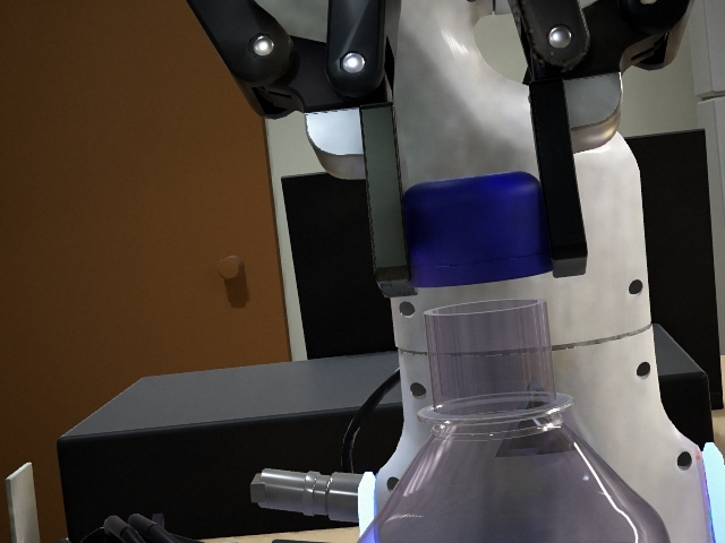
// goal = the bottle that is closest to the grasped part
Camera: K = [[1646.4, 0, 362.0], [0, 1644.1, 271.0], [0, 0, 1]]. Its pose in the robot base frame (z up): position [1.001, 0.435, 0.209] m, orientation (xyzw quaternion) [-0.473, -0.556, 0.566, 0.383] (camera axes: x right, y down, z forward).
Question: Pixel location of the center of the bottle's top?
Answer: (484, 306)
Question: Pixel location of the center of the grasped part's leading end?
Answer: (480, 277)
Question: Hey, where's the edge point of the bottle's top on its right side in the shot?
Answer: (547, 300)
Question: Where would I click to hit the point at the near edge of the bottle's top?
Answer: (485, 312)
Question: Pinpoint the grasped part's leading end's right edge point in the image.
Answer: (555, 269)
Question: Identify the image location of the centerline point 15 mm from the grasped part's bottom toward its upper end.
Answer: (472, 204)
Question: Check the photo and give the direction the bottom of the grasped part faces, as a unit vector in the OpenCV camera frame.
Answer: [0.12, 0.99, 0.07]
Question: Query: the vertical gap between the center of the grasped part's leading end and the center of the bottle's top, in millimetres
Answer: 6
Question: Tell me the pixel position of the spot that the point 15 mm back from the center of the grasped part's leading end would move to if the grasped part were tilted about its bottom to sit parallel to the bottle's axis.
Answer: (472, 204)
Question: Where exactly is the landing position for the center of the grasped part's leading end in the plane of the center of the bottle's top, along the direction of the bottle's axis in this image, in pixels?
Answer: (483, 305)
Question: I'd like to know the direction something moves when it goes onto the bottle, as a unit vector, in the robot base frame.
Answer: [0.00, 0.00, -1.00]
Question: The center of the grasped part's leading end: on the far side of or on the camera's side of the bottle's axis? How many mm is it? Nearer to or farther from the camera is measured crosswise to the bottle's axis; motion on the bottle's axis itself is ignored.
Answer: Hard to tell from this view: somewhere between 1 mm to the camera's side and 10 mm to the far side. I'd look again from closer, or from another side.
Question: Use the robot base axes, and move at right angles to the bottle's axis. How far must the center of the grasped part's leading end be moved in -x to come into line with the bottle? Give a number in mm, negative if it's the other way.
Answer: -2
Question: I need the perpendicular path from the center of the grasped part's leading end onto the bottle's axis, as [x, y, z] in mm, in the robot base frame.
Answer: [1.8, 0.6, 0.0]
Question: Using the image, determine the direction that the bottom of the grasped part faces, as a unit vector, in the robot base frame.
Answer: [0.00, 0.01, -1.00]
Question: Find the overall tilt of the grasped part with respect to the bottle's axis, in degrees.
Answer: 1
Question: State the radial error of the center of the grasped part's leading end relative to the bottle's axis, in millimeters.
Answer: 2
